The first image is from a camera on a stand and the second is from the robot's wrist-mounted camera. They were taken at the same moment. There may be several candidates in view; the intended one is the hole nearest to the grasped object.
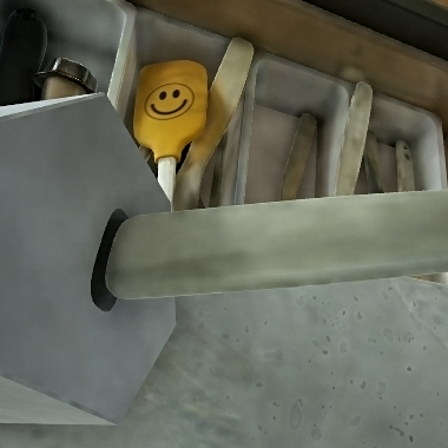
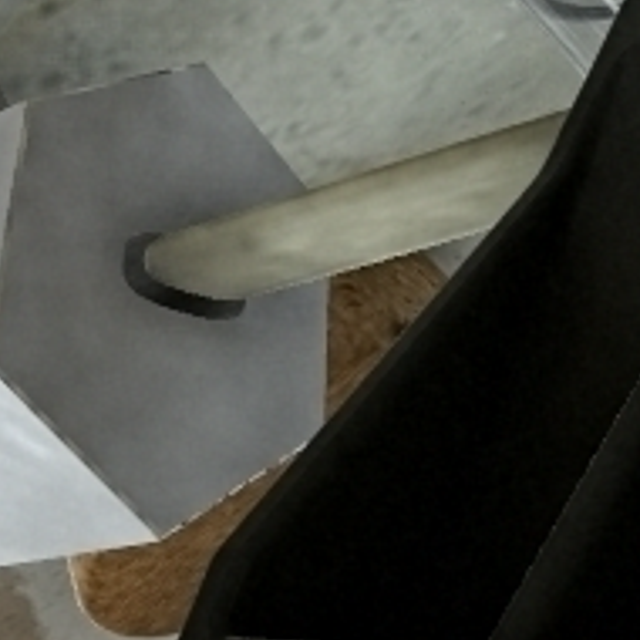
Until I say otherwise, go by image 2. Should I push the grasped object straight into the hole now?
Yes. It's lined up and straight, so push it straight in.
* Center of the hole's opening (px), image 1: (113, 258)
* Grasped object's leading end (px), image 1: (115, 257)
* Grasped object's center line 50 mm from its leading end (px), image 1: (384, 234)
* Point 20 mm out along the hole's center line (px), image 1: (213, 252)
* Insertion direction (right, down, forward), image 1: [-0.98, 0.04, 0.18]
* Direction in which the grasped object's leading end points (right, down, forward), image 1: [-0.98, 0.07, 0.18]
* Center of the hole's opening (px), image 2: (187, 277)
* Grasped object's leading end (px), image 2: (187, 274)
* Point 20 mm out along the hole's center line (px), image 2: (298, 243)
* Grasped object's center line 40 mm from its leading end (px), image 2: (419, 203)
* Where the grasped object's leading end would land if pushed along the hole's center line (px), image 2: (185, 274)
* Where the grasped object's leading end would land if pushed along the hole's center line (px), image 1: (114, 257)
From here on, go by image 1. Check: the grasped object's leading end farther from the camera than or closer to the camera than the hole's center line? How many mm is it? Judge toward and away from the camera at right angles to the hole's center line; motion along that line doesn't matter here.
0 mm
